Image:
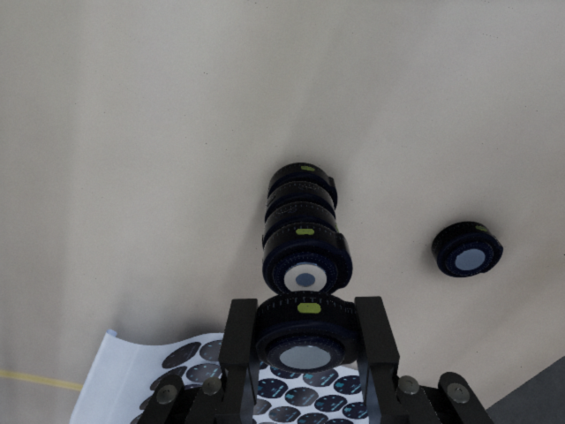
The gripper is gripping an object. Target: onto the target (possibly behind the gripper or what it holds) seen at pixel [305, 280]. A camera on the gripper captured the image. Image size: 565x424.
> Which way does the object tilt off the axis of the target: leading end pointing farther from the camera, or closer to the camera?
Closer
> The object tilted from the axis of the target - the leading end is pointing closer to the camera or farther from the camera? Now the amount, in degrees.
9° closer
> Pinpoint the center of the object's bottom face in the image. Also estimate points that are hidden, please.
x=307, y=317
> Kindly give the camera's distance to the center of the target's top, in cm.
12.3 cm
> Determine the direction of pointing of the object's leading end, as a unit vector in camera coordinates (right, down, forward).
[0.02, -0.69, 0.72]
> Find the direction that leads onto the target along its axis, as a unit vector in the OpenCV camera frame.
[0.01, -0.58, 0.82]
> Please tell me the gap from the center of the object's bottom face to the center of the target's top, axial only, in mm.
16
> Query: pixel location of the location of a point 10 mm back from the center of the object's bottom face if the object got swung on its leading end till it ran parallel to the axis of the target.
x=308, y=347
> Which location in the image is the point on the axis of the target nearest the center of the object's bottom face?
x=307, y=320
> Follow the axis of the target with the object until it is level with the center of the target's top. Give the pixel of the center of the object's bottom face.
x=304, y=278
